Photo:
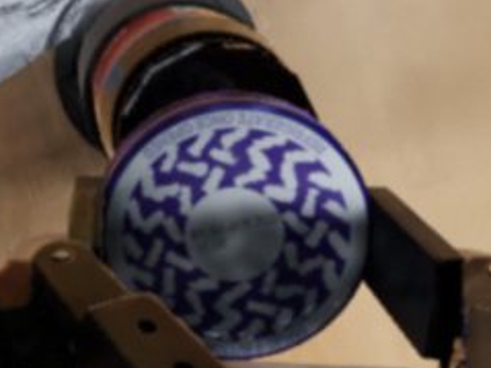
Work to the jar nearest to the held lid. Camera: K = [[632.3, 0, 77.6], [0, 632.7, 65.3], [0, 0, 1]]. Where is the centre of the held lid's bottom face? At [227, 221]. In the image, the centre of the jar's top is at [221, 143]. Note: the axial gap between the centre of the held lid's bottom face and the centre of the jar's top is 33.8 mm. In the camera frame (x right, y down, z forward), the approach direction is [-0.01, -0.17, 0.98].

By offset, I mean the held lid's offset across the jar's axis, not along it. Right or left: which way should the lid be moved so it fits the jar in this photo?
right
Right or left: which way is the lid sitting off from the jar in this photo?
left
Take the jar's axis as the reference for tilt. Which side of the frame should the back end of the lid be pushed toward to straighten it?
Right
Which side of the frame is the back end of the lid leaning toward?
Left
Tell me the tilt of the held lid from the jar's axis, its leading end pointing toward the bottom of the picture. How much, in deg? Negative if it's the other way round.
1
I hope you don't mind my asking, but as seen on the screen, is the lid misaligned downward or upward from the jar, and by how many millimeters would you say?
Downward, 10.0 mm
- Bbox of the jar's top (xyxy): [123, 46, 318, 235]
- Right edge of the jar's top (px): [320, 143]
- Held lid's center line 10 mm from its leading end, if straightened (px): [238, 238]
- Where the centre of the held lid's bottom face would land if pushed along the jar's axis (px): [200, 175]
